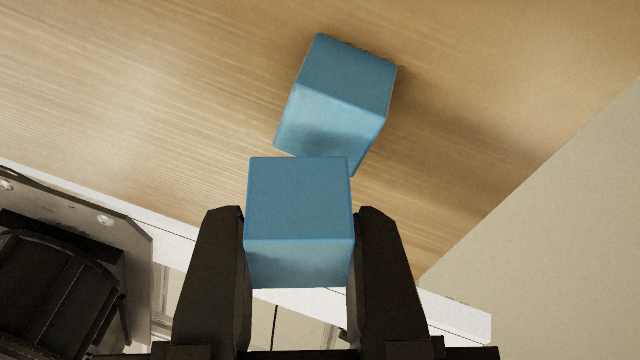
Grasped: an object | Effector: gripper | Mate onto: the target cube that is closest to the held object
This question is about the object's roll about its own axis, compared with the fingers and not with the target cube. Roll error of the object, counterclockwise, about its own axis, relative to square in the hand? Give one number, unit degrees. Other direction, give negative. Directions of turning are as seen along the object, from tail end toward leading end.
0

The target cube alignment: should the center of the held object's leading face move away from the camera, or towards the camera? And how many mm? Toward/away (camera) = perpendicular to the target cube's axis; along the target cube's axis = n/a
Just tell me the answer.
10 mm towards

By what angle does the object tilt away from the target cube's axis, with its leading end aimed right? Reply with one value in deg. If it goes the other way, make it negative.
-15

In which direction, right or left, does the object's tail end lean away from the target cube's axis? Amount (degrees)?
15 deg right

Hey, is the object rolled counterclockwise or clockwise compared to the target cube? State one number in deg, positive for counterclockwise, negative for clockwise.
+15

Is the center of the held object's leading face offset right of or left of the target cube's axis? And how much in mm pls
3 mm left
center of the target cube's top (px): [324, 135]
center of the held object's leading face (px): [299, 184]
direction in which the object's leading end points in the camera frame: [-0.03, -0.79, 0.62]
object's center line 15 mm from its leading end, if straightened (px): [286, 223]
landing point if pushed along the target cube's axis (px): [309, 152]
